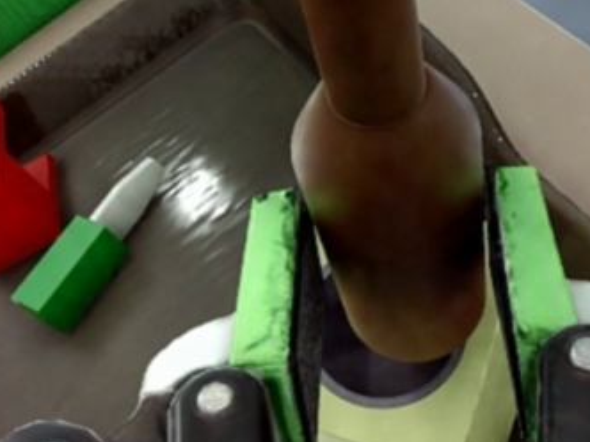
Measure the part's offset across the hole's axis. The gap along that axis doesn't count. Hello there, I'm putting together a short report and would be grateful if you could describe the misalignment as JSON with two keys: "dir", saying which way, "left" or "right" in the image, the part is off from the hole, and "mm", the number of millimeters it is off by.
{"dir": "right", "mm": 6.6}
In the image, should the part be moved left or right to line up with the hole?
Left
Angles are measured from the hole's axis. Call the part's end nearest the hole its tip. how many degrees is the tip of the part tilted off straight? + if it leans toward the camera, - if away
+4°
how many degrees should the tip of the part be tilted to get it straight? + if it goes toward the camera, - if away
-4°
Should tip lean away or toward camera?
away
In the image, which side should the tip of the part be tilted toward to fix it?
Left
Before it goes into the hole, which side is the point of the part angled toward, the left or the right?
It's angled toward the right.
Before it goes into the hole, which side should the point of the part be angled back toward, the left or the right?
It should be angled back toward the left.
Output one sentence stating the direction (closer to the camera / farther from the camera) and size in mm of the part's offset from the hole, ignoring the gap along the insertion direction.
The part is 1.6 mm farther from the camera.
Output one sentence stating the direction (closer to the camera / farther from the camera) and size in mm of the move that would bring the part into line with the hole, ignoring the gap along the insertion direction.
Move it 1.6 mm closer to the camera.
